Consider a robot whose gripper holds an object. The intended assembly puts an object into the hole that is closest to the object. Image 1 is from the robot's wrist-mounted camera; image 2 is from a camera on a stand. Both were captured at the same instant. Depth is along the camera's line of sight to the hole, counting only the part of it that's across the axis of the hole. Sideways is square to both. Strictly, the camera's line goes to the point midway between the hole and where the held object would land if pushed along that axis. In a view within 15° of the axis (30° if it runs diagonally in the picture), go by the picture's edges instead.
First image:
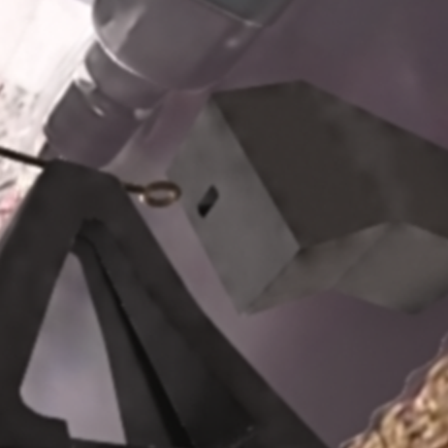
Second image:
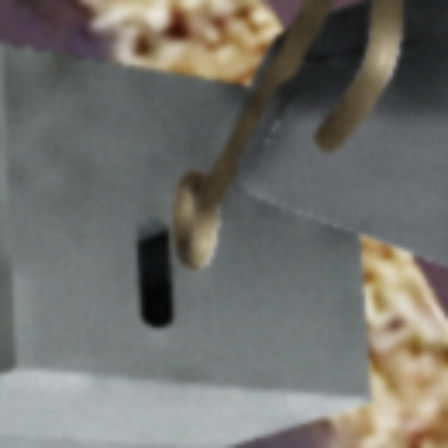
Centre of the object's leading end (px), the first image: [179, 198]
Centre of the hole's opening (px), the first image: [207, 201]
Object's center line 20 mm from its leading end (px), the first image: [88, 178]
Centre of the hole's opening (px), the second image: [154, 272]
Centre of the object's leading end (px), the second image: [181, 240]
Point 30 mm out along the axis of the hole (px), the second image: [376, 177]
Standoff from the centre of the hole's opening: 6.6 mm
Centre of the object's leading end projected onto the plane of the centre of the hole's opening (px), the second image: [137, 259]
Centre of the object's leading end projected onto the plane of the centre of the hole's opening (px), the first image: [205, 192]
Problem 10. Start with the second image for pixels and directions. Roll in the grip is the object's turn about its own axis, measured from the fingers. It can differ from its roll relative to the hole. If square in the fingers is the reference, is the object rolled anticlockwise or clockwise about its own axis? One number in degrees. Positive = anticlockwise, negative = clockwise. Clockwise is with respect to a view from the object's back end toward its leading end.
-1
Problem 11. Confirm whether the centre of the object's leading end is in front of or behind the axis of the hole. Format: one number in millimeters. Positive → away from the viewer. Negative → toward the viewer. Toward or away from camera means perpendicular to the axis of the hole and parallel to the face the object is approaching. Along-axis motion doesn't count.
-1.1
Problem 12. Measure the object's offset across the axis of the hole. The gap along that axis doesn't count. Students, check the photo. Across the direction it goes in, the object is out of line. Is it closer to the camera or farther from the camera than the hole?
Closer
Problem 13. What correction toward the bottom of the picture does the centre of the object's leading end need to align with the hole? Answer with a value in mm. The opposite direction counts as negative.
1.5
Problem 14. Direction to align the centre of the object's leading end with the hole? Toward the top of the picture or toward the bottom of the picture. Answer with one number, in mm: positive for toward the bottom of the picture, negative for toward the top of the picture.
1.5
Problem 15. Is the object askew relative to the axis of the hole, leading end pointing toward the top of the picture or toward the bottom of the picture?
Down
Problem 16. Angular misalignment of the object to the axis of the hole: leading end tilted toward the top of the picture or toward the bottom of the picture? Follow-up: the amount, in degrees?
16° down
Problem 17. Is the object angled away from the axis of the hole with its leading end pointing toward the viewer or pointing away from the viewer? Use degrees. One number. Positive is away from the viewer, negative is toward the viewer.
14
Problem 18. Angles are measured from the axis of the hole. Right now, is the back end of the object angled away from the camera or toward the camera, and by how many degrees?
Toward the camera, 14 degrees
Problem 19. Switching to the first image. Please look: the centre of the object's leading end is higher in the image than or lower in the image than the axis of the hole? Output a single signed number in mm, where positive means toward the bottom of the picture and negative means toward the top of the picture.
-1.9
